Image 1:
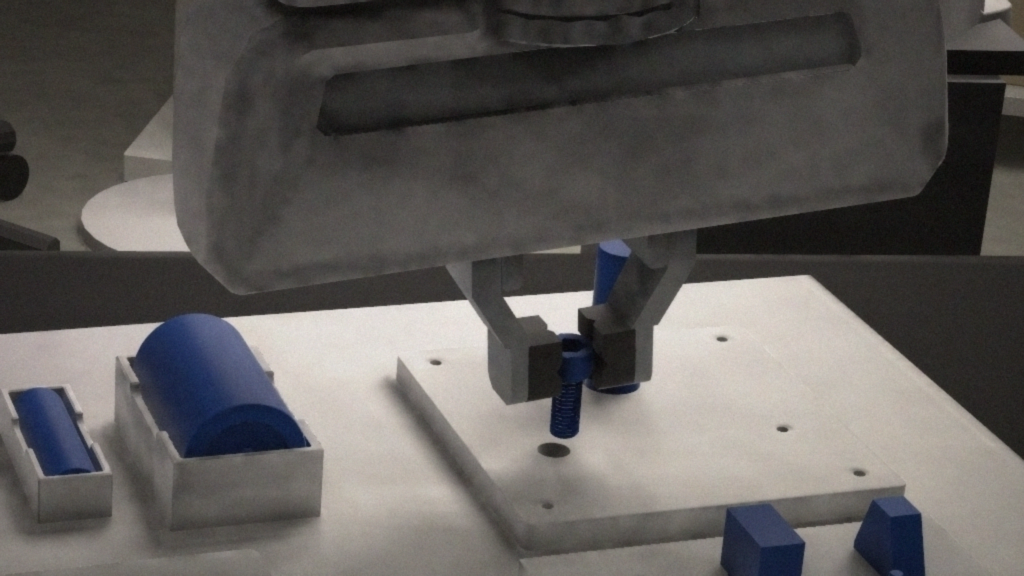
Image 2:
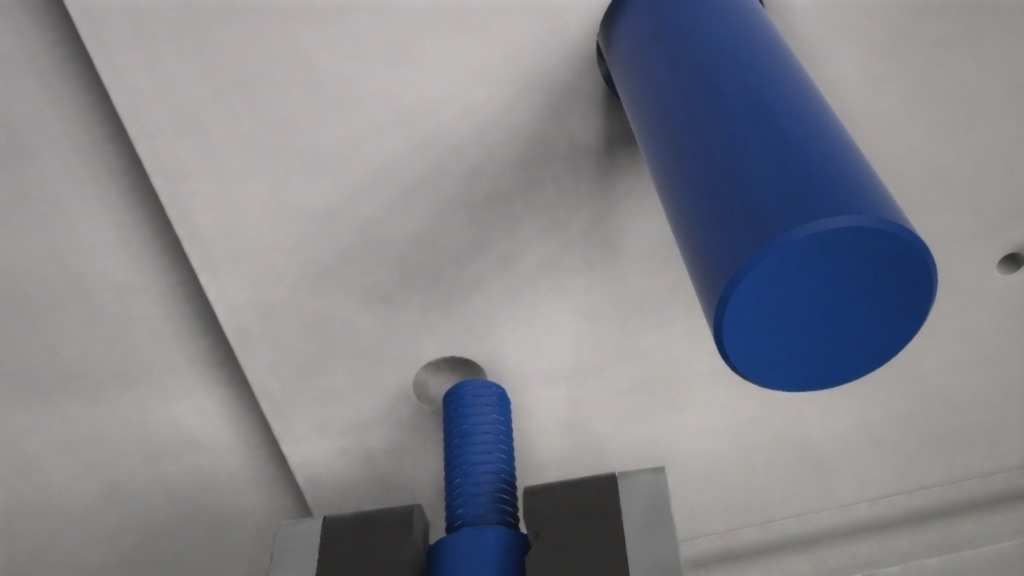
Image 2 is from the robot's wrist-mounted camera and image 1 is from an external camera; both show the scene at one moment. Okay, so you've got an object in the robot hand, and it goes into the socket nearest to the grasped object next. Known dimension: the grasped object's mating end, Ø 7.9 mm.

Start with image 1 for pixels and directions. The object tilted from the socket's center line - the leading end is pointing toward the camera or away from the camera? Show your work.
If it were straight, the object would be seen about 65° from end-on
It's seen about 55° from end-on
Its tail end leans 65 - 55 = 10° toward the camera, so its leading end points away from the camera
=> Away
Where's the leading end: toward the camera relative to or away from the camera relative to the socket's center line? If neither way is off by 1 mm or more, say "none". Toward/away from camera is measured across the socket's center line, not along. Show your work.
Image 1: leading end at [564, 431], socket at [553, 449]
Image 2: leading end at [476, 399], socket at [450, 385]
Let g be the gap along the axis, d the offset away from image 1's camera, and s the offset to the right in image 1
s ≈ 2.4 mm
In image 1 it looks 5.2 mm out along the axis: 0.9 g + 0.44 d = 5.2
In image 2 it looks 2.0 mm out along the axis: 0.69 g - 0.71 d + 0.18 s = 2.0
Solving: g = 4.6 mm, d = 2.3 mm
=> Away
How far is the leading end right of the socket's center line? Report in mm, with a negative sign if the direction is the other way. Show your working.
Leading end at [564, 431], socket at [553, 449]
Gap along the axis ≈ 4.6 mm
Pushed straight in, it lands at [562, 446]
Its miss has a component of 8.8 px right
Scale that way ≈ 3.72 px/mm
Offset = 8.8 / 3.72 = 2.4 mm
=> +2.4
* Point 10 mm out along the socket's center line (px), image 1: [556, 416]
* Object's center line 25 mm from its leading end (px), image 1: [570, 354]
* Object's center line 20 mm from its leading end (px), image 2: [484, 555]
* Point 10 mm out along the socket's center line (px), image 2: [456, 446]
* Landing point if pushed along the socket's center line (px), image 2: [473, 372]
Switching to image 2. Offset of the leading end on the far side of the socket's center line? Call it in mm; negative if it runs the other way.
-1.6
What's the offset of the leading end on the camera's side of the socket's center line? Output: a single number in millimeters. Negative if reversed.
+1.6
